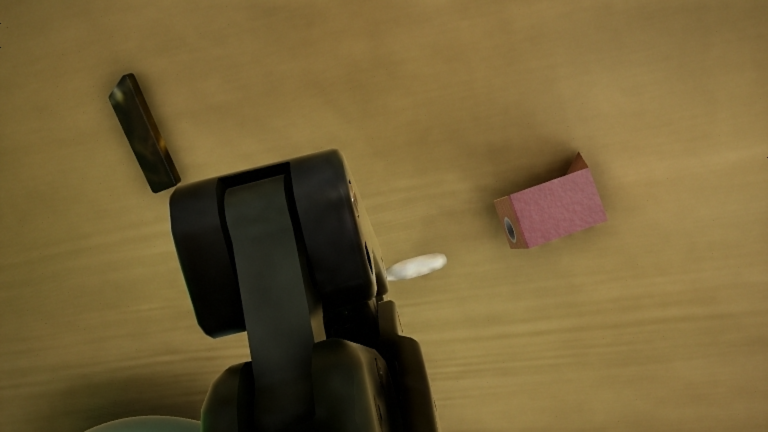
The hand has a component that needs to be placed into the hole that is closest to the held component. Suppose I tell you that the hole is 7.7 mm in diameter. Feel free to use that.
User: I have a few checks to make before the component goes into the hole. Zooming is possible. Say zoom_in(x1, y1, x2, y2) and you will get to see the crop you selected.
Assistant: zoom_in(330, 160, 540, 370)
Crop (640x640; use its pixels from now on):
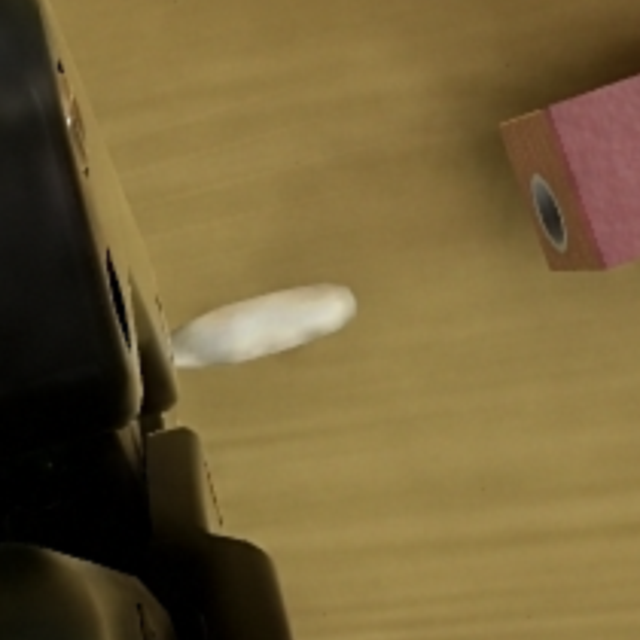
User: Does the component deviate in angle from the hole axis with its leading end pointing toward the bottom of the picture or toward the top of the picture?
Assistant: Down
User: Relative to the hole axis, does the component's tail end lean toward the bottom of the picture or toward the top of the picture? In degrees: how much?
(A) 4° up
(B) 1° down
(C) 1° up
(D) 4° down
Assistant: A
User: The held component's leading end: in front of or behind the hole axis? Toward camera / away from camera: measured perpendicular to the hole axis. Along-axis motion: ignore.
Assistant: In front
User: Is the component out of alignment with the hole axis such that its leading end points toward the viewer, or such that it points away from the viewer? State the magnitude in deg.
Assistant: Toward, 1°
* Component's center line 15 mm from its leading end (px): (220, 337)
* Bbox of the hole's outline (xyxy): [534, 180, 564, 245]
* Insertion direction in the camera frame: [0.94, -0.33, 0.07]
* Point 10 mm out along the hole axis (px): (466, 242)
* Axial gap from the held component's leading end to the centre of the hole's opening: 25.5 mm
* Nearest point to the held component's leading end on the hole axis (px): (338, 287)
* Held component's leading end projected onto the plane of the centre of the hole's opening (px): (577, 221)
